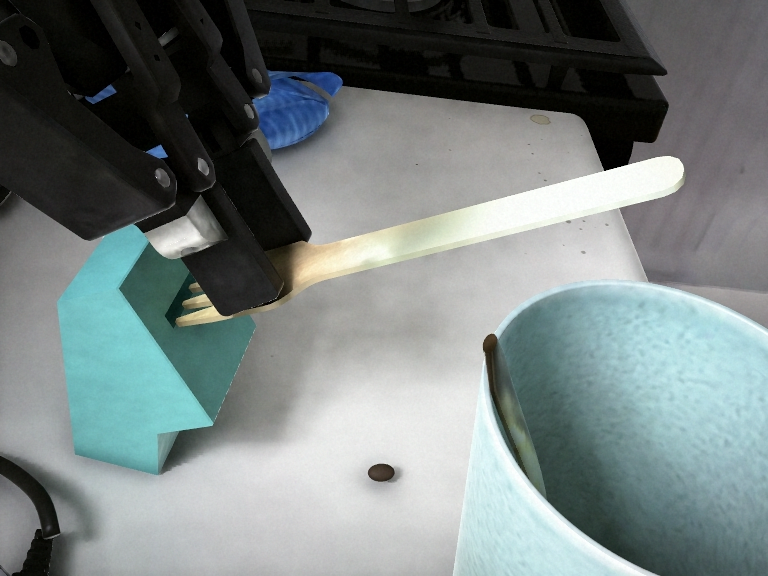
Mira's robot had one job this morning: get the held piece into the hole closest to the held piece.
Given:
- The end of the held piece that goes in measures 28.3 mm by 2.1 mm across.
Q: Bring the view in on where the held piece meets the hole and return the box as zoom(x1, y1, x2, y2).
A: zoom(150, 110, 510, 470)
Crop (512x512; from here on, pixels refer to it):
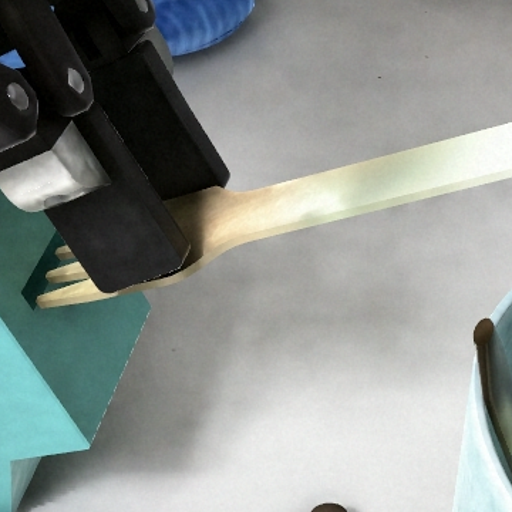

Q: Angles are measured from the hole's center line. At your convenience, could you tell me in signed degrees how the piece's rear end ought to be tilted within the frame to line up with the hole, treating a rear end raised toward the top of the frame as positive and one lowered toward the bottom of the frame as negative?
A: -2°

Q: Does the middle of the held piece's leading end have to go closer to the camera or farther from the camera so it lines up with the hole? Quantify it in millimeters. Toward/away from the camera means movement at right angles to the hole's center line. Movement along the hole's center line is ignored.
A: 1 mm farther

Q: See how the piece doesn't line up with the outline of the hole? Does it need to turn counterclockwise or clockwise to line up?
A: clockwise
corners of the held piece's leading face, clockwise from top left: [66, 225], [71, 231], [40, 309], [34, 303]
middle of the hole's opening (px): [52, 256]

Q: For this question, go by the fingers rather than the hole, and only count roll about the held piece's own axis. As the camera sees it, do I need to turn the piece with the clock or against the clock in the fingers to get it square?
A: with
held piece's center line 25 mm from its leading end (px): [144, 242]
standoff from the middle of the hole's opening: 0 mm
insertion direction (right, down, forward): [-0.91, 0.18, 0.37]
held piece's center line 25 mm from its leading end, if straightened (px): [146, 246]
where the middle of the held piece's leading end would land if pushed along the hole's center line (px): [52, 266]
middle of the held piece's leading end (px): [53, 266]
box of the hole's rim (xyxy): [20, 206, 80, 311]
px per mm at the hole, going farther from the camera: 2.5
